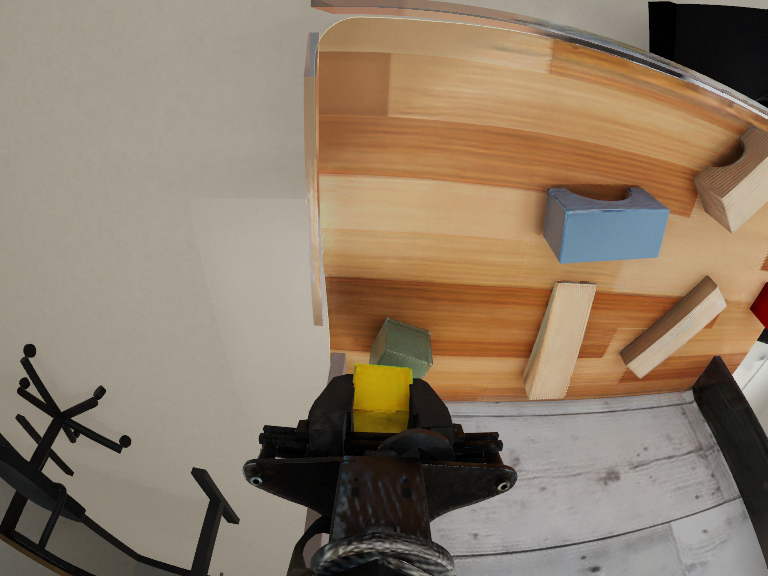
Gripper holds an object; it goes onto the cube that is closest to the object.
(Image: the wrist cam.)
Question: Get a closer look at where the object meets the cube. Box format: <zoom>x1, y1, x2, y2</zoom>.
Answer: <zoom>270, 230, 490, 450</zoom>
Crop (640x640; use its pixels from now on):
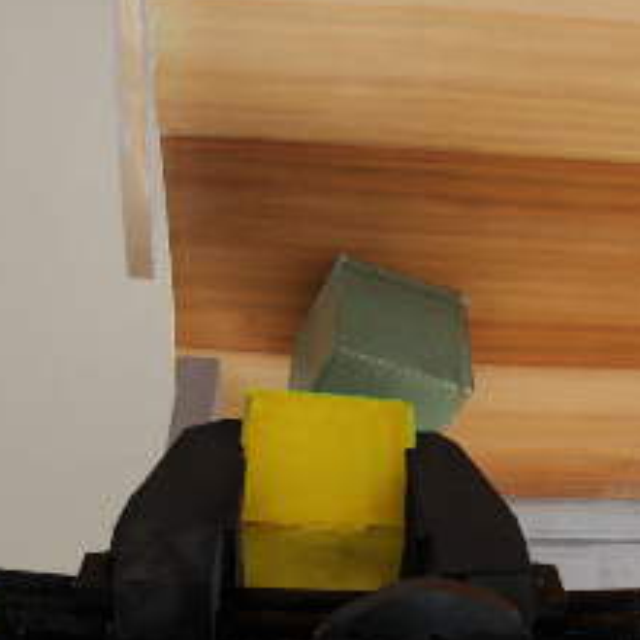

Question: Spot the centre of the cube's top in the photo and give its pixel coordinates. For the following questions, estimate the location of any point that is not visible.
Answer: (376, 417)

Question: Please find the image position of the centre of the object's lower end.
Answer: (320, 444)

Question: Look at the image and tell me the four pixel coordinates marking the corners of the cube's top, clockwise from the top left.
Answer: (335, 348), (477, 391), (413, 477), (280, 440)

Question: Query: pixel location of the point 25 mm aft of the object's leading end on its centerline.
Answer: (318, 560)

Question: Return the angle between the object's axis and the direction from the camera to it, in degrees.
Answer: 50 deg

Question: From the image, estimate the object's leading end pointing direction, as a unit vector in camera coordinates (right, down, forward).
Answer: [0.01, -0.59, 0.81]

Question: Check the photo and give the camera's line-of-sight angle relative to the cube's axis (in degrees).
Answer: 48 deg

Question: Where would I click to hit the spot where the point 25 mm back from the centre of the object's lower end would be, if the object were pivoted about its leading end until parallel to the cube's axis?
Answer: (315, 559)

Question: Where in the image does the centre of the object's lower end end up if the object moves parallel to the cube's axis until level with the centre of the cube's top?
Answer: (324, 359)

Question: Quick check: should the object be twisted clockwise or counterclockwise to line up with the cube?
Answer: clockwise

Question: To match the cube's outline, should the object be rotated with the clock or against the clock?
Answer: with

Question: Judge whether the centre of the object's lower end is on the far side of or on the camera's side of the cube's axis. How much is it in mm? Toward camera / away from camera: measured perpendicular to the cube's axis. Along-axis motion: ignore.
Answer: camera's side, 16.4 mm

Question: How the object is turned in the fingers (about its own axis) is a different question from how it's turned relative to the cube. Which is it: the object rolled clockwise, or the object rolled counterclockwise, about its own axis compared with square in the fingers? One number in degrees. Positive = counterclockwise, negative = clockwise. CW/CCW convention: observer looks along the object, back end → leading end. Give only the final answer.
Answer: -5

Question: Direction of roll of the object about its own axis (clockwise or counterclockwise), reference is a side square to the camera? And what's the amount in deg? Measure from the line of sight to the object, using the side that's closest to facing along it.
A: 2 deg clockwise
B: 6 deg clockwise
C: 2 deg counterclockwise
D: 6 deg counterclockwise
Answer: B

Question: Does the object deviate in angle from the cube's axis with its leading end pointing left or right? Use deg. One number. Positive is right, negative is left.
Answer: -1
